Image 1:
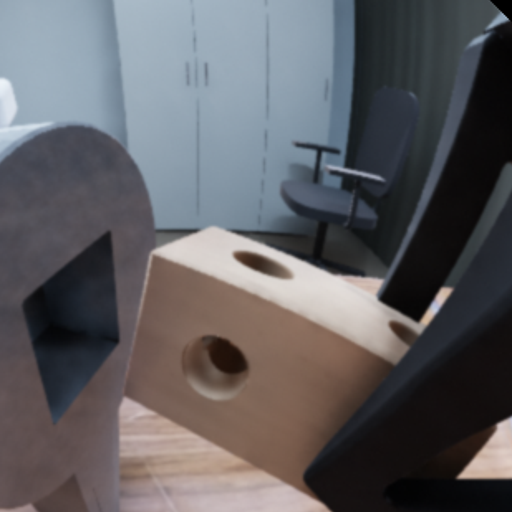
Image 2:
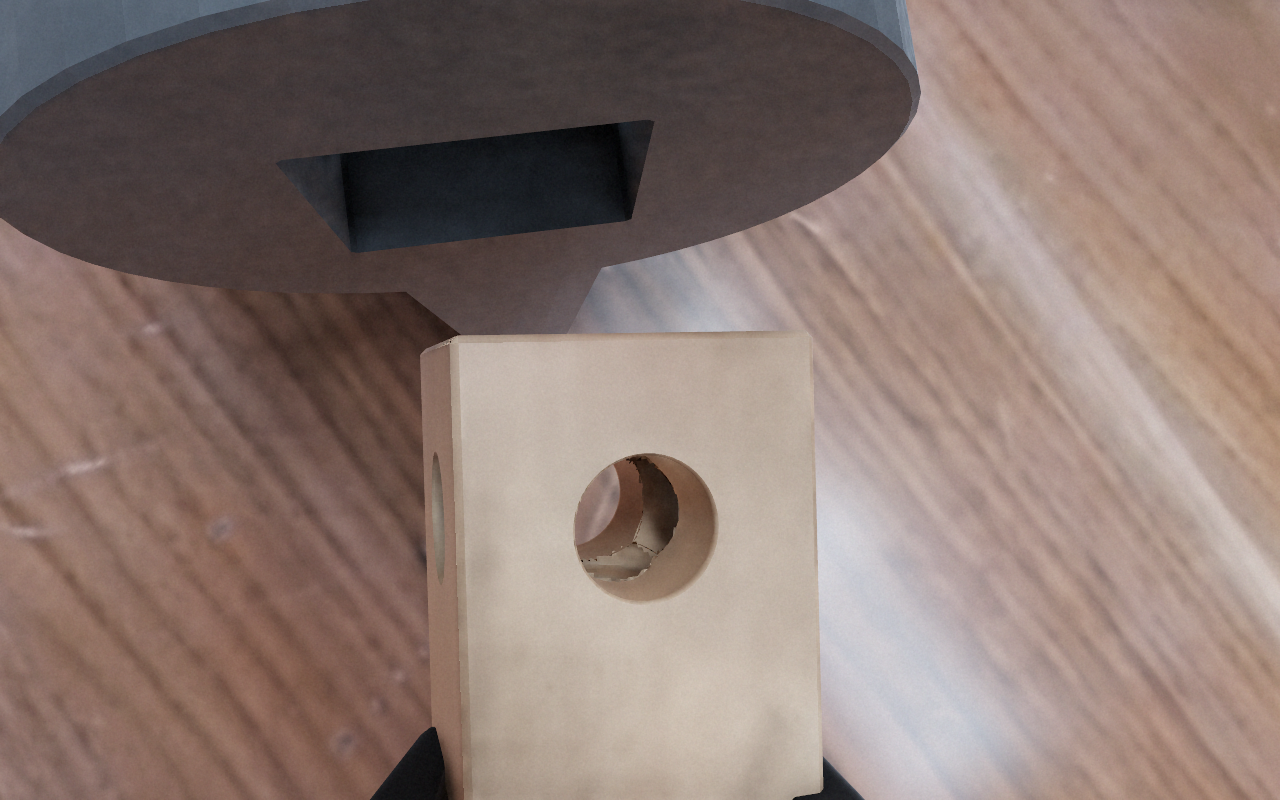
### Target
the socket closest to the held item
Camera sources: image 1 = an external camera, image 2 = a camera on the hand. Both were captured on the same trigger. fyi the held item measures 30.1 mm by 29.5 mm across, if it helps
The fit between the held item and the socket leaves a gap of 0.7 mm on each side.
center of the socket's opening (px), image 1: (82, 326)
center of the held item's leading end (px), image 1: (169, 304)
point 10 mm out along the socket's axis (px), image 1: (125, 337)
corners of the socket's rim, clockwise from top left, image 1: (21, 302), (110, 228), (119, 342), (54, 426)
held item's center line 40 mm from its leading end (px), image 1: (353, 393)
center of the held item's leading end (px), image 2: (596, 340)
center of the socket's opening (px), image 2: (482, 195)
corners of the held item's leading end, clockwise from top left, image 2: (419, 349), (450, 335), (815, 329), (694, 344)
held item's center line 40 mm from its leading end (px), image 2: (608, 774)
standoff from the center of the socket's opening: 15.9 mm
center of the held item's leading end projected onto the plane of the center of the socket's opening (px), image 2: (572, 171)
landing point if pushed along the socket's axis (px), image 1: (100, 288)

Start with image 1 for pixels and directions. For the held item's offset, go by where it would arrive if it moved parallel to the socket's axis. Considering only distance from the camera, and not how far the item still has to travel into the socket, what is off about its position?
It is too far from the camera

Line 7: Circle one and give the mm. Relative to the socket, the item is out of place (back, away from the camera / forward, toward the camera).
Back, away from the camera, 4.2 mm

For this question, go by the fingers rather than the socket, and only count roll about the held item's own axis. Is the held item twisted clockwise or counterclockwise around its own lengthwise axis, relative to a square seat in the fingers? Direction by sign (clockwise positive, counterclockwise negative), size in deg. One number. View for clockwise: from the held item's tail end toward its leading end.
13

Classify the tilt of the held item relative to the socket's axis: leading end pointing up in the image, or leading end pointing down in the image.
up

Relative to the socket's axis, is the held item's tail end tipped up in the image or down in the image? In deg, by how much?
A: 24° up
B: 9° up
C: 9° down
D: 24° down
C

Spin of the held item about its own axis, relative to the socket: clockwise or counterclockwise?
clockwise

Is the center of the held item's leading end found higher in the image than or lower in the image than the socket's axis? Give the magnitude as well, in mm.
higher, 8.7 mm

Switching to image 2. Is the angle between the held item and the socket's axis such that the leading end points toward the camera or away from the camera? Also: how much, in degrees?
toward, 7°

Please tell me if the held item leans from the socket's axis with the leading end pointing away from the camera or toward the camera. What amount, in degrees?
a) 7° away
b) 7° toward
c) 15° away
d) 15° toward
b

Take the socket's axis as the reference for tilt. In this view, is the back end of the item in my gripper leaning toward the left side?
Yes

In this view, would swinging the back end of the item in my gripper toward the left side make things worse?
Yes
